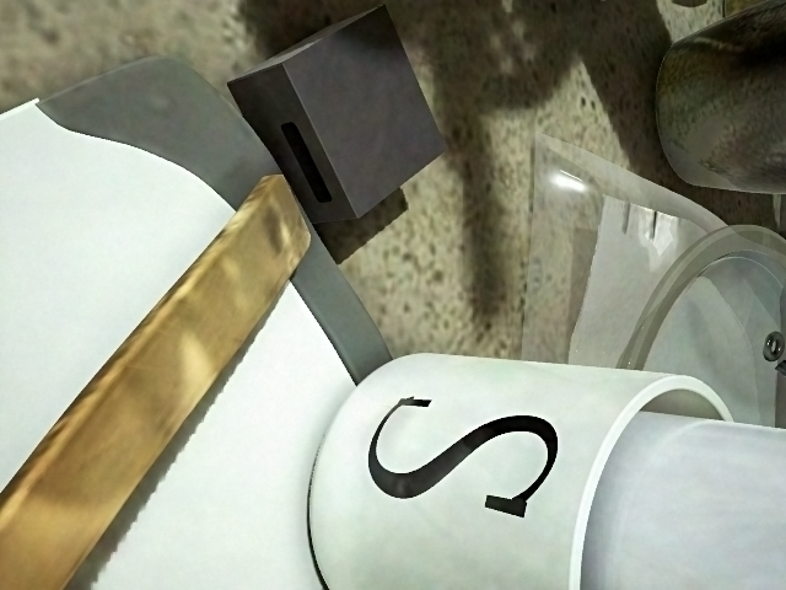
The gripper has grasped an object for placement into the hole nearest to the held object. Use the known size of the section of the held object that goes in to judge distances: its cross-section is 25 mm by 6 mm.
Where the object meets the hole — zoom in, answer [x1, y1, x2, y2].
[0, 40, 460, 500]
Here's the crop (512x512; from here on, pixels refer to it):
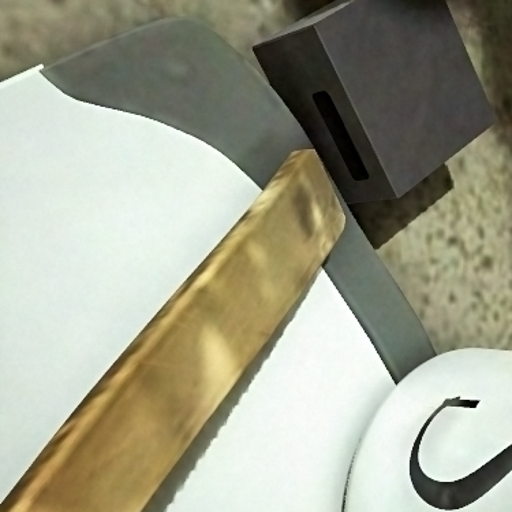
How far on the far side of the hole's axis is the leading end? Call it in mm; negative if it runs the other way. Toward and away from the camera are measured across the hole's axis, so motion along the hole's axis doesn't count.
3.3
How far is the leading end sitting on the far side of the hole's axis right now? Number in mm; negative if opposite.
3.3
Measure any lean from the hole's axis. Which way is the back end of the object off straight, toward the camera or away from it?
Toward the camera, by 24°.
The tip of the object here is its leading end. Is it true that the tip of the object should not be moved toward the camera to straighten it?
No
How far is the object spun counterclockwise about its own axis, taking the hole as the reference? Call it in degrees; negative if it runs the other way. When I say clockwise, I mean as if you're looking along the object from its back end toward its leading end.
-6
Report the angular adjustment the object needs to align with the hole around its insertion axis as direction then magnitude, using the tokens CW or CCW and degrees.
CCW 6
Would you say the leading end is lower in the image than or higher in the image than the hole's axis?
lower
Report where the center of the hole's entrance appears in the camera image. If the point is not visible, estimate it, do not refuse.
[340, 136]
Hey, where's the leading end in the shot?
[323, 185]
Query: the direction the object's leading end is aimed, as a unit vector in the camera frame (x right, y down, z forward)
[0.24, -0.54, 0.81]
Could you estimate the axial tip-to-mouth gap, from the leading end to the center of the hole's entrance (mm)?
11.5
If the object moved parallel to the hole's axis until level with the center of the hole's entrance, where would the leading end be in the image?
[351, 164]
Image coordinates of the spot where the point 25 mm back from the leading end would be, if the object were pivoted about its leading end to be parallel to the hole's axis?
[254, 234]
